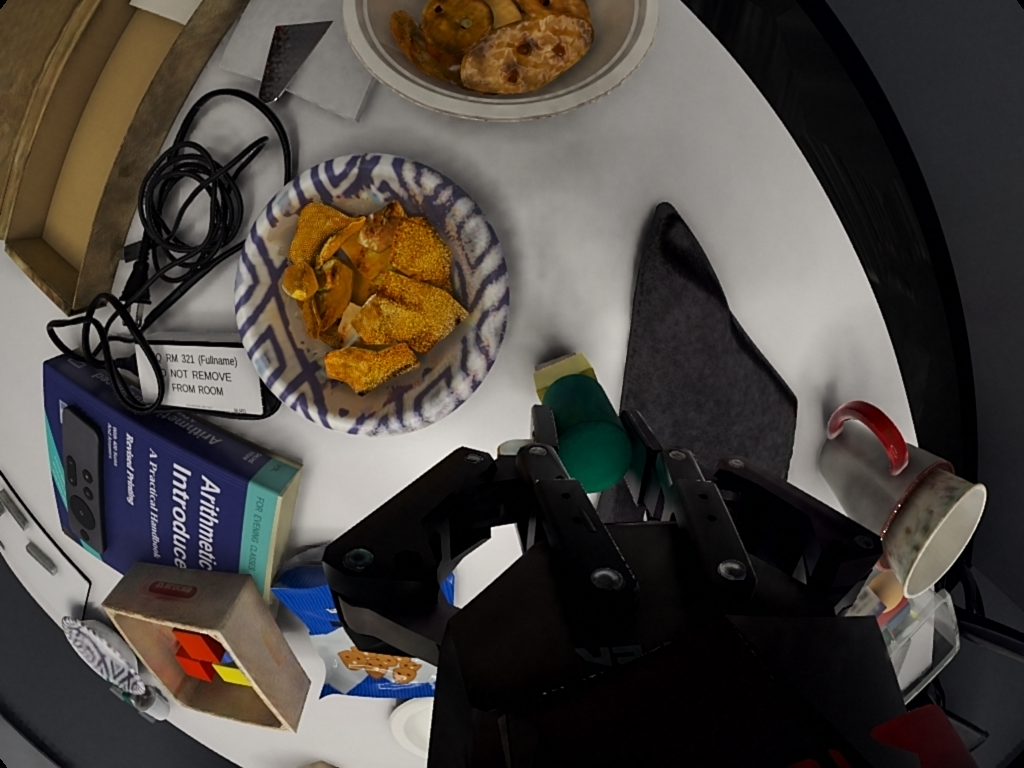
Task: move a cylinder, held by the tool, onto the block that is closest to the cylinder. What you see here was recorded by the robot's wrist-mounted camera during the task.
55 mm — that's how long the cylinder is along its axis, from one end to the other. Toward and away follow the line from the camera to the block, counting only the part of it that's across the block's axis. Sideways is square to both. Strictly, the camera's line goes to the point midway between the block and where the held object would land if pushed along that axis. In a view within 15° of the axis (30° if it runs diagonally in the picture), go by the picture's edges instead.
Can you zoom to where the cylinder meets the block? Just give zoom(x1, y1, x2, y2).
zoom(470, 330, 640, 500)
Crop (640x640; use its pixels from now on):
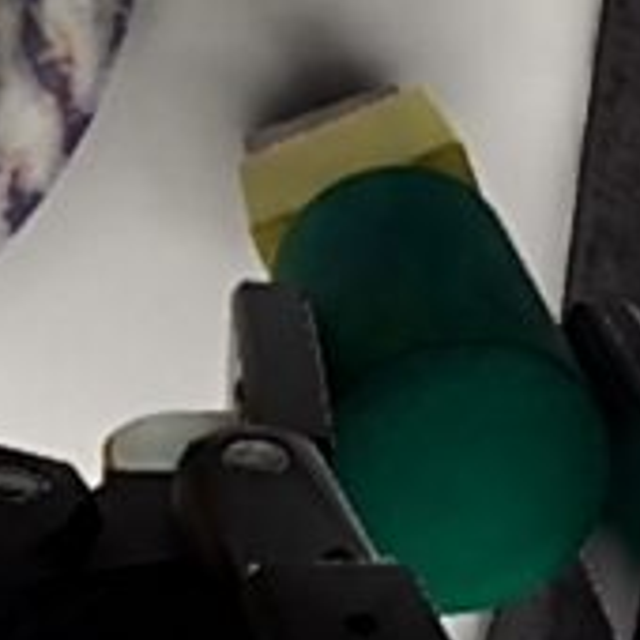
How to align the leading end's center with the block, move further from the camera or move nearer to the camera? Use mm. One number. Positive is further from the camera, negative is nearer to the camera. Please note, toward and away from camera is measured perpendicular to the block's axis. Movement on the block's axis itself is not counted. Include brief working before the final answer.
Leading end at (393, 278), block at (394, 282)
Gap along the axis ≈ 7.0 mm
Pushed straight on, it lands at (382, 259)
Its miss has a component of 25.6 px nearer to the camera
Scale that way ≈ 7.12 px/mm
Offset = 25.6 / 7.12 = 3.6 mm
=> +3.6
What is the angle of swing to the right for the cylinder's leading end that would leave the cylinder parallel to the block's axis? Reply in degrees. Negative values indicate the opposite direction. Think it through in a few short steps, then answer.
Leading end at (393, 278)
50 mm back along its center line: (455, 469)
If it were straight, that would be at (488, 460)
The difference has a component of 34.0 px to the left
At about 10.32 px/mm, that's 34.0 / 10.32 = 3.3 mm
Its rear end leans asin(3.3 / 50) = 4° that way, so its leading end points to the right
=> -4
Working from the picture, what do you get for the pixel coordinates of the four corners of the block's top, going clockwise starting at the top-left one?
(247, 226), (463, 137), (533, 335), (327, 419)
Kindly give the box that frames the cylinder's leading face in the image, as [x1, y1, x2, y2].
[271, 163, 513, 388]
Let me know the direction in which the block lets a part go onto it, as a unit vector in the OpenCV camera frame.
[-0.05, -0.31, 0.95]
